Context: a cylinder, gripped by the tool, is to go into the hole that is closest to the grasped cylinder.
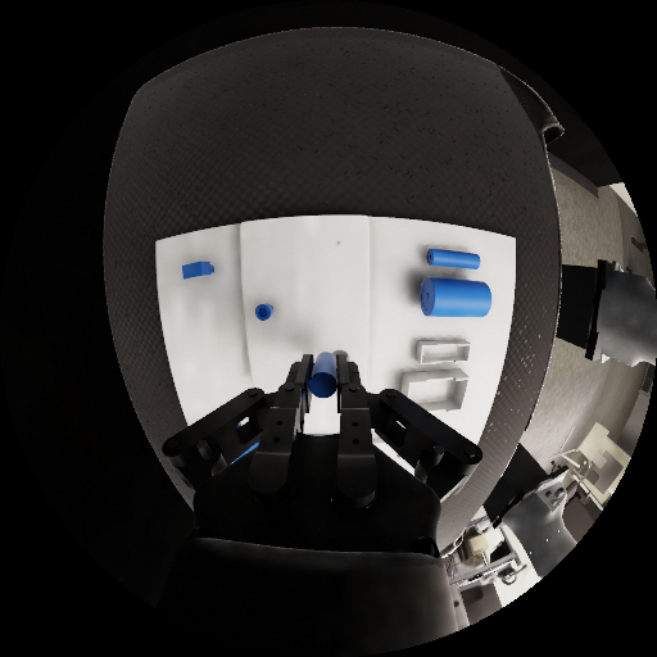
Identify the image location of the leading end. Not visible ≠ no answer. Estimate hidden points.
(325, 361)
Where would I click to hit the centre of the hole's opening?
(339, 359)
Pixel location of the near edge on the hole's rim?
(339, 349)
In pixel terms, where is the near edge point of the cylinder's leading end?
(326, 351)
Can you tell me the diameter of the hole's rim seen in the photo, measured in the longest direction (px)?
20
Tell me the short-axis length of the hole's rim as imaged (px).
18
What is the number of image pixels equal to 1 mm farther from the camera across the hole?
1.1
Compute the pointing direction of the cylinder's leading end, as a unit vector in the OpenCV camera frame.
[0.02, -0.14, 0.99]
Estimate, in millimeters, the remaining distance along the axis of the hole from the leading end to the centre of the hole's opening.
Can't tell exactly from this far: about 7 to 27 mm. A closer look would settle it.
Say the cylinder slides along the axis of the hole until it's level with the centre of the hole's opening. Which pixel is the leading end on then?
(326, 353)
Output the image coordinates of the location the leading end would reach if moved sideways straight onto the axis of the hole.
(339, 367)
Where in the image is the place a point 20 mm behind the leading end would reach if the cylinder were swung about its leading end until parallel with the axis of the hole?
(324, 372)
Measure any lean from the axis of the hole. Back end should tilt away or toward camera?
away
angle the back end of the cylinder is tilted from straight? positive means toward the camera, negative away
+6°
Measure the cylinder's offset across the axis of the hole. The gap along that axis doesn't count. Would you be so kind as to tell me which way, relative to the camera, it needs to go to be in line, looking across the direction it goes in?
Away from the camera
